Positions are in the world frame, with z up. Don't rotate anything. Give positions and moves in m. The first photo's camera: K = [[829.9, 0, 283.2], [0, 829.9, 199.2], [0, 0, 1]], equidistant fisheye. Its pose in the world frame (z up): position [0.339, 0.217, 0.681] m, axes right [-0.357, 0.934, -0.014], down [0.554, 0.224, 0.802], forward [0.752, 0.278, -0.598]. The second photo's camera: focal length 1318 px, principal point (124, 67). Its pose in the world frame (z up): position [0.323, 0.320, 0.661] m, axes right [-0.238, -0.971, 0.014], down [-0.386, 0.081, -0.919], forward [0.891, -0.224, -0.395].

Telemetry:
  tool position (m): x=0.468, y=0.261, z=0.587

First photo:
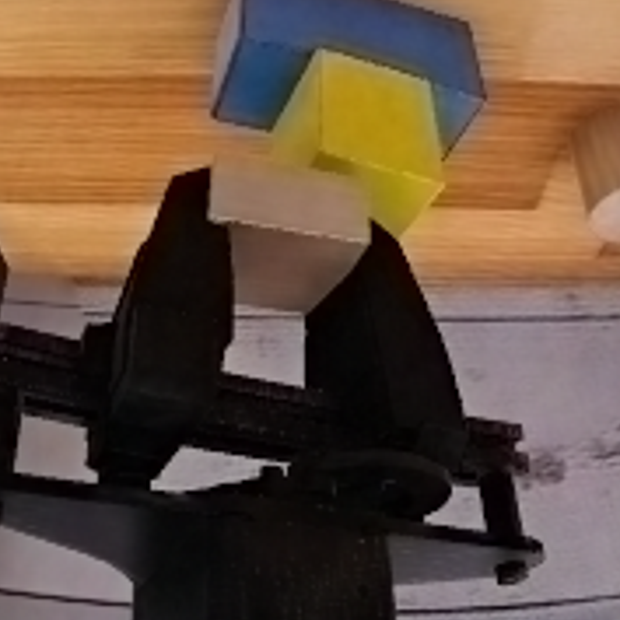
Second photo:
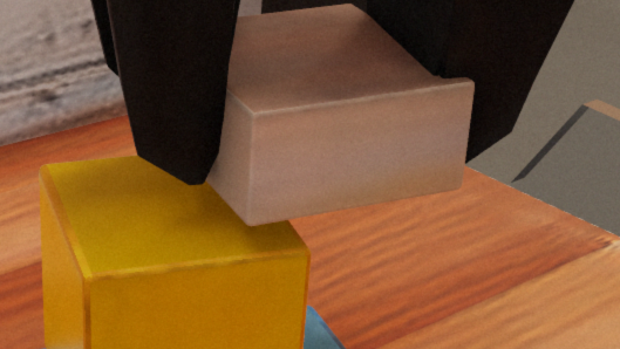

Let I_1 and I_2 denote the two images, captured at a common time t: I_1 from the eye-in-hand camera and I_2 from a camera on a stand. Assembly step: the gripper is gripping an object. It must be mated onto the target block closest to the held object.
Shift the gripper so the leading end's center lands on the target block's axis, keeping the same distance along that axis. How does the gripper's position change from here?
x=0.000, y=0.018, z=0.000
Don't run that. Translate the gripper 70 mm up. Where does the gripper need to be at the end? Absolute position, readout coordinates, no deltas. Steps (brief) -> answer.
Now at x=0.468, y=0.261, z=0.587
Move by x=0.000, y=0.000, z=0.070
x: 0.468 + 0.000 = 0.468
y: 0.261 + 0.000 = 0.261
z: 0.587 + 0.070 = 0.657
So: x=0.468, y=0.261, z=0.657
